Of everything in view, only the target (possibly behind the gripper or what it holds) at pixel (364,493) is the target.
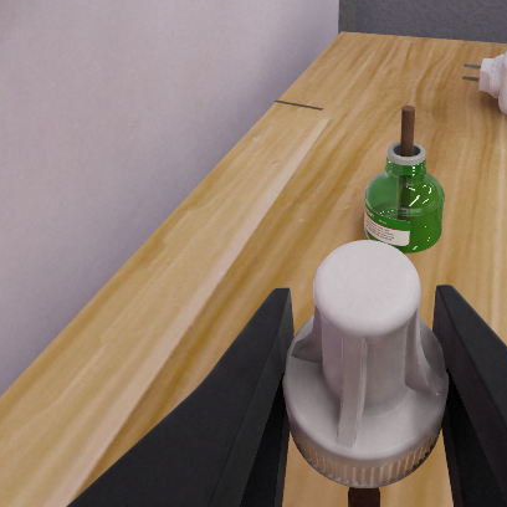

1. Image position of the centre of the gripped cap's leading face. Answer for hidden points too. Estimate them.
[364, 401]
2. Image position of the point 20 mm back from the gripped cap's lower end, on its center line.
[365, 351]
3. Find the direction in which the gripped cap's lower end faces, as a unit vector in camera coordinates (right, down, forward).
[0.00, 0.72, 0.69]
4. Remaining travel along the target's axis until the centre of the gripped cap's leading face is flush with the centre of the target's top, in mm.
32 mm
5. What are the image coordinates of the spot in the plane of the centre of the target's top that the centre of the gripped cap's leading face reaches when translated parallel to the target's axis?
[363, 501]
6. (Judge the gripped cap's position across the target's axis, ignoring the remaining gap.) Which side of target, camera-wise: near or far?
Near.
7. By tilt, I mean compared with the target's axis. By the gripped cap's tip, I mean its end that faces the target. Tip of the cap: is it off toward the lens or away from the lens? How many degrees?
Away from the lens, 16°
